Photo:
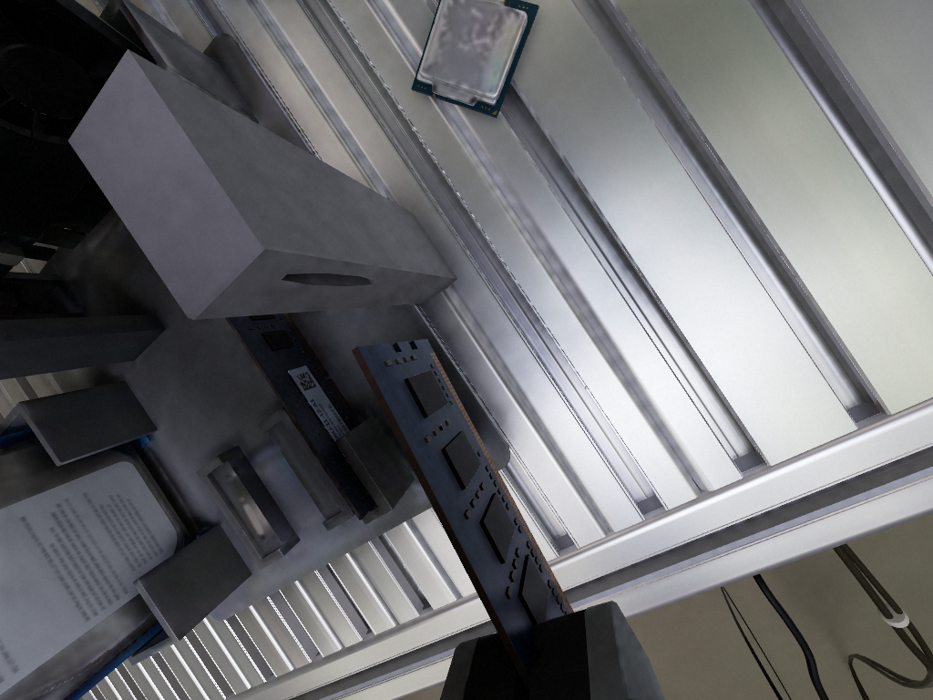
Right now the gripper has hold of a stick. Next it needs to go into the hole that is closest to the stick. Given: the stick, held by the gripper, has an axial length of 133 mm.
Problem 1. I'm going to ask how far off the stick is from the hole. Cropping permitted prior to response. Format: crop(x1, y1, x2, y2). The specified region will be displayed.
crop(140, 130, 710, 700)
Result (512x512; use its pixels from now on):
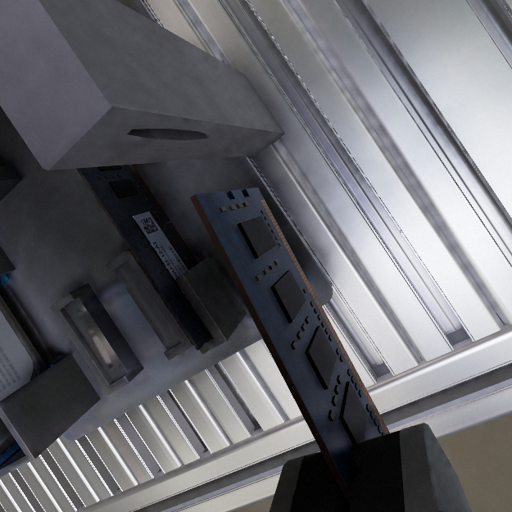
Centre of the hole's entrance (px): x=178, y=134
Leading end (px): x=230, y=191
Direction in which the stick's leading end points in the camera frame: [-0.48, -0.88, 0.07]
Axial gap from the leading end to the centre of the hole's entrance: 1.77 cm
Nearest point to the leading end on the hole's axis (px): x=220, y=197
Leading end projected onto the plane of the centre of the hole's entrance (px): x=187, y=128
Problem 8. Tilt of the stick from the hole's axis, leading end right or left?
Right
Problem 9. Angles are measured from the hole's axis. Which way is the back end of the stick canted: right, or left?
It's canted left.
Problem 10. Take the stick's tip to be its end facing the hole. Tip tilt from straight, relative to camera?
2.9° away from the camera.
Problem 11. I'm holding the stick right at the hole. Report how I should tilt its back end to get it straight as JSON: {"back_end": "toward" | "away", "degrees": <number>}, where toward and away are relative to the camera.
{"back_end": "away", "degrees": 2.9}
